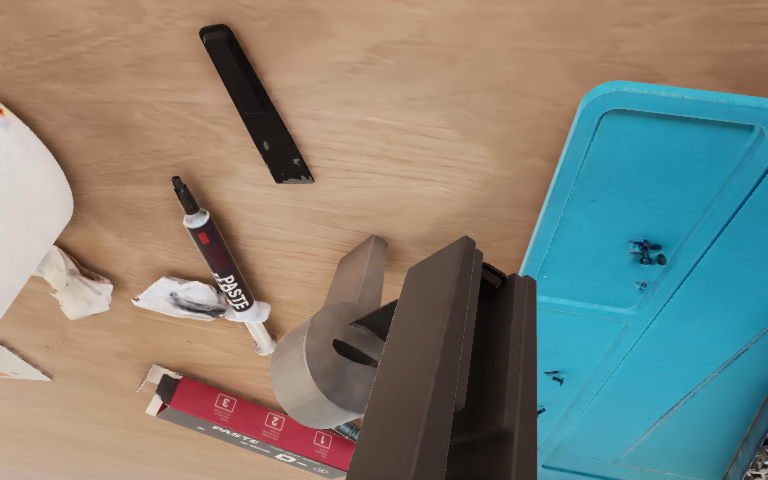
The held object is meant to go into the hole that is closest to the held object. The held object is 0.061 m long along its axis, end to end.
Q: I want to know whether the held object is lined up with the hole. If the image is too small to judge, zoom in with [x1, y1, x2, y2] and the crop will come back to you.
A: [290, 310, 400, 420]
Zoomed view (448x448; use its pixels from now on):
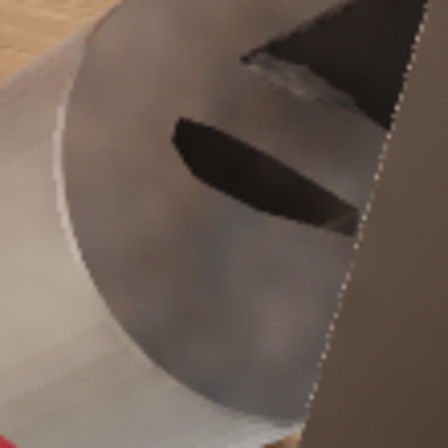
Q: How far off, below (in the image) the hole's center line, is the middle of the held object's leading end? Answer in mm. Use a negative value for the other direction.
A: -4.2
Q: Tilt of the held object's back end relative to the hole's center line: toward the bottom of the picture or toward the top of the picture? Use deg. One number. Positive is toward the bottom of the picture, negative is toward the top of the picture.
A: +3
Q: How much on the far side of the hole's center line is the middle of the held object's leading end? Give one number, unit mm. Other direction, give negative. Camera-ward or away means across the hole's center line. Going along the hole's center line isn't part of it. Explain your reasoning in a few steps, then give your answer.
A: Leading end at (310, 99), hole at (266, 184)
Gap along the axis ≈ 3.5 mm
Pushed straight in, it lands at (286, 112)
Its miss has a component of 50.6 px further from the camera
Scale that way ≈ 9.86 px/mm
Offset = 50.6 / 9.86 = 5.1 mm
Answer: +5.1
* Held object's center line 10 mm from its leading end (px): (379, 67)
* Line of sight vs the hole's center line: 37°
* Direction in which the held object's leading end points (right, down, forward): [-0.56, 0.38, 0.74]
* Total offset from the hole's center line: 6.7 mm
